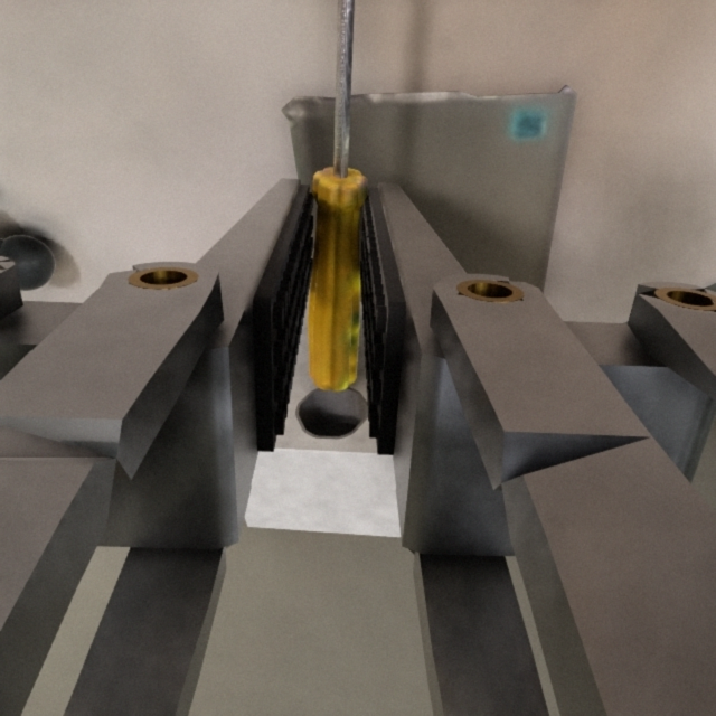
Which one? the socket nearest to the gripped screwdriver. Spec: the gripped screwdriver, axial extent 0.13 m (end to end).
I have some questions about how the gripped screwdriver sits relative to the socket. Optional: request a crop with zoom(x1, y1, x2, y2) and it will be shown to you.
zoom(180, 170, 450, 440)
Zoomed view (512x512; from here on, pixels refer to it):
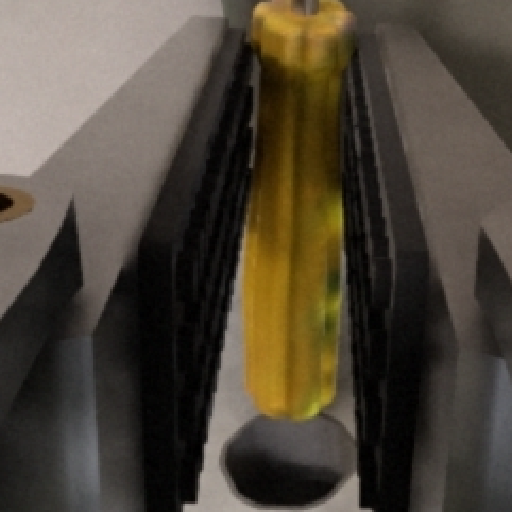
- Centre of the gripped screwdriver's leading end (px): (290, 399)
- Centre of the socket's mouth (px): (289, 456)
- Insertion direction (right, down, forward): [0.07, 0.73, 0.68]
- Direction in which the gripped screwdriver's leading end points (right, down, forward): [-0.05, 0.77, 0.64]
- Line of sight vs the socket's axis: 43°
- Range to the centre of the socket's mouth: 15.8 cm
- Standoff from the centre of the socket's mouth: 2 mm
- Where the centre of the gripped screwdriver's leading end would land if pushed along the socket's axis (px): (291, 411)
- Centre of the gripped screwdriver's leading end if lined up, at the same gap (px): (287, 444)
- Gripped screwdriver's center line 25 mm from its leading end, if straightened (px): (271, 261)
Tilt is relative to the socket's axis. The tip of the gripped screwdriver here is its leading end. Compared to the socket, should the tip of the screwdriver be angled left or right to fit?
Right.
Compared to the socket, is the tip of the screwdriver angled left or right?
Left.
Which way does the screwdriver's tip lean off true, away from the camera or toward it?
Toward
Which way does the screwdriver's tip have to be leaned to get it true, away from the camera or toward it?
Away
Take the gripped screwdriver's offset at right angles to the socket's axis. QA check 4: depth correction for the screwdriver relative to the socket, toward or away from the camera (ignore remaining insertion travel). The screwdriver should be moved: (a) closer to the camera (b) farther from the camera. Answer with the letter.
a
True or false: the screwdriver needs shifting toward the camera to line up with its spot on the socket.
True
